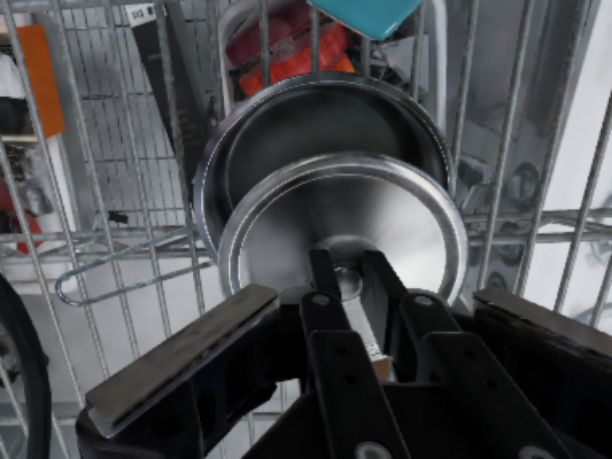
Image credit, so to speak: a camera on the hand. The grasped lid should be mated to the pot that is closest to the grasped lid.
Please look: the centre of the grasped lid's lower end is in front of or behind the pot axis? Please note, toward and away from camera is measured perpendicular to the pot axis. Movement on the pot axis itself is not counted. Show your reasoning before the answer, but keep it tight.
Leading end at (340, 270), pot at (323, 207)
Gap along the axis ≈ 2.0 mm
Pushed straight on, it lands at (339, 267)
Its miss has a component of 62.0 px away from the viewer
Scale that way ≈ 2.26 px/mm
Offset = 62.0 / 2.26 = 27.4 mm
Final answer: Behind
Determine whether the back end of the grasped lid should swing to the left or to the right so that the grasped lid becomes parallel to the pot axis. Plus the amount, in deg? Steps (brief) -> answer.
Leading end at (340, 270)
10 mm back along its center line: (344, 284)
If it were straight, that would be at (344, 283)
The difference has a component of 0.3 px to the left
At about 2.67 px/mm, that's 0.3 / 2.67 = 0.1 mm
Its back end leans asin(0.1 / 10) = 1° that way, so its leading end points to the right
Final answer: Right, 1 degree
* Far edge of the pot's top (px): (353, 310)
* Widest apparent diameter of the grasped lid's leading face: 252 px
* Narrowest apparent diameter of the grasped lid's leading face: 212 px
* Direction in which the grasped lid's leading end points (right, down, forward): [0.05, -0.43, 0.90]
